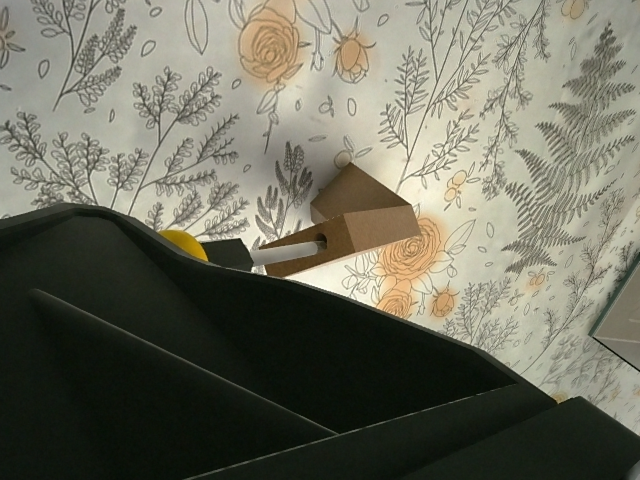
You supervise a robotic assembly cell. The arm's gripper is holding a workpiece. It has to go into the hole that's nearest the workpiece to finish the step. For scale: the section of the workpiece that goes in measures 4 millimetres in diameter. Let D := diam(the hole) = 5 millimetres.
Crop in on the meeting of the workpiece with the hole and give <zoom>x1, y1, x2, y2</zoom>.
<zoom>250, 190, 350, 290</zoom>
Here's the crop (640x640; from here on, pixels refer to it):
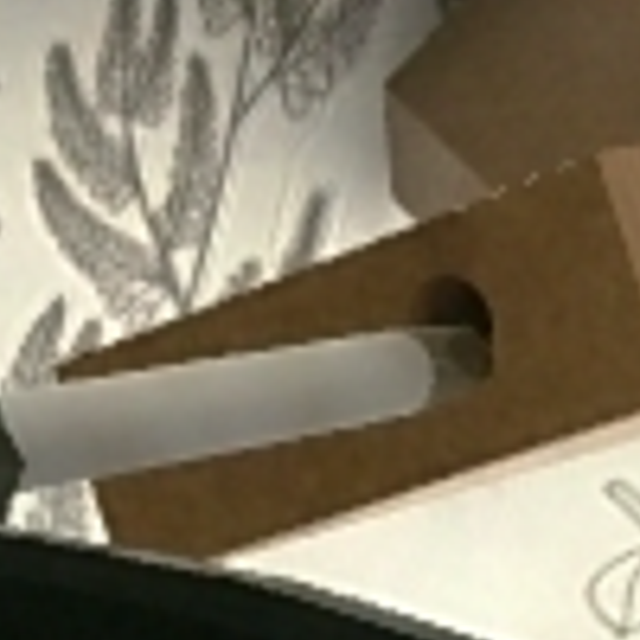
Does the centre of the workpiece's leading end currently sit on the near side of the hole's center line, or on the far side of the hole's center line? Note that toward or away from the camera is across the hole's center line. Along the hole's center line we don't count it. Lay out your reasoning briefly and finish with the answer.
Leading end at (486, 357), hole at (449, 324)
Gap along the axis ≈ 3.2 mm
Pushed straight in, it lands at (518, 349)
Its miss has a component of 62.2 px to the near side
Scale that way ≈ 17.27 px/mm
Offset = 62.2 / 17.27 = 3.6 mm
Final answer: near side
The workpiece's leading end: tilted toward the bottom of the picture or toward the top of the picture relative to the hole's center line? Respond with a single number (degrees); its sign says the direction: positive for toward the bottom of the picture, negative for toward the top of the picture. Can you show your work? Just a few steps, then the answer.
Leading end at (486, 357)
30 mm back along its center line: (134, 420)
If it were straight, that would be at (130, 438)
The difference has a component of 16.9 px toward the top of the picture
At about 24.25 px/mm, that's 16.9 / 24.25 = 0.7 mm
Its tail end leans asin(0.7 / 30) = 1° that way, so its leading end points toward the bottom of the picture
Final answer: +1
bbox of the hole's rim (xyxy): [406, 275, 492, 373]
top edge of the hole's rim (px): (438, 275)
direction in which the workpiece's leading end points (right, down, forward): [0.49, -0.08, 0.87]
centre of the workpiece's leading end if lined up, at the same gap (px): (416, 331)
